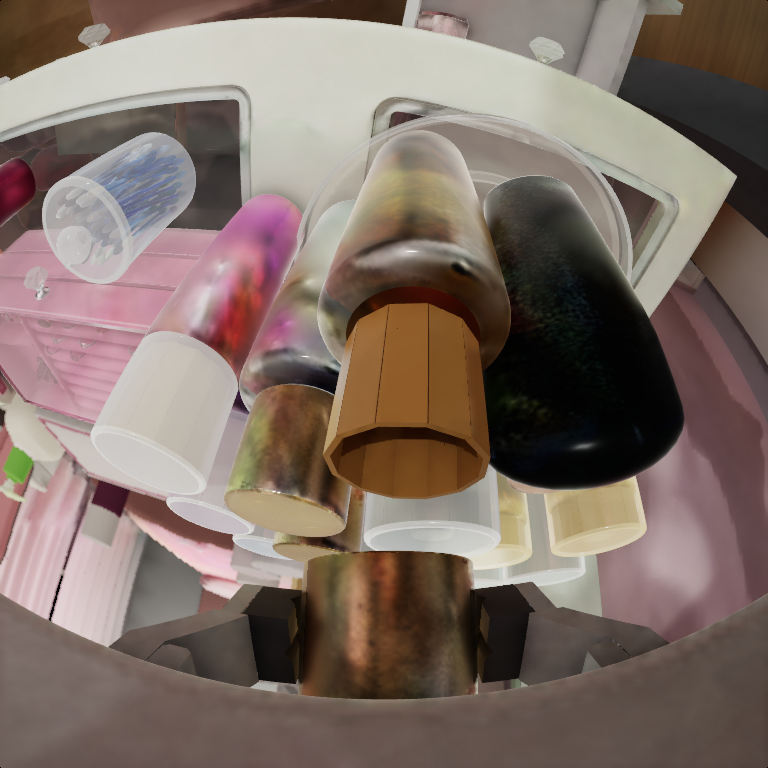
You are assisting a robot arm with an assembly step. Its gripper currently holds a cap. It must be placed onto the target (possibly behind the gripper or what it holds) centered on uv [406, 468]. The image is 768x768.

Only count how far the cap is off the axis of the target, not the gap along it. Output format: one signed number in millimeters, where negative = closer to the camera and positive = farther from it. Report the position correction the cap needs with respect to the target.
-22
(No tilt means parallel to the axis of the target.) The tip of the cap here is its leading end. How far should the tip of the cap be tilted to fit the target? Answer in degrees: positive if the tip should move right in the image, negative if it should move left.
+4°
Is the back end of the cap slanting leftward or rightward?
It slants rightward.
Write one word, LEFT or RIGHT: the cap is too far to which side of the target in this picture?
LEFT
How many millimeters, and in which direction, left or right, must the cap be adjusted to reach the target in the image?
3 mm, right
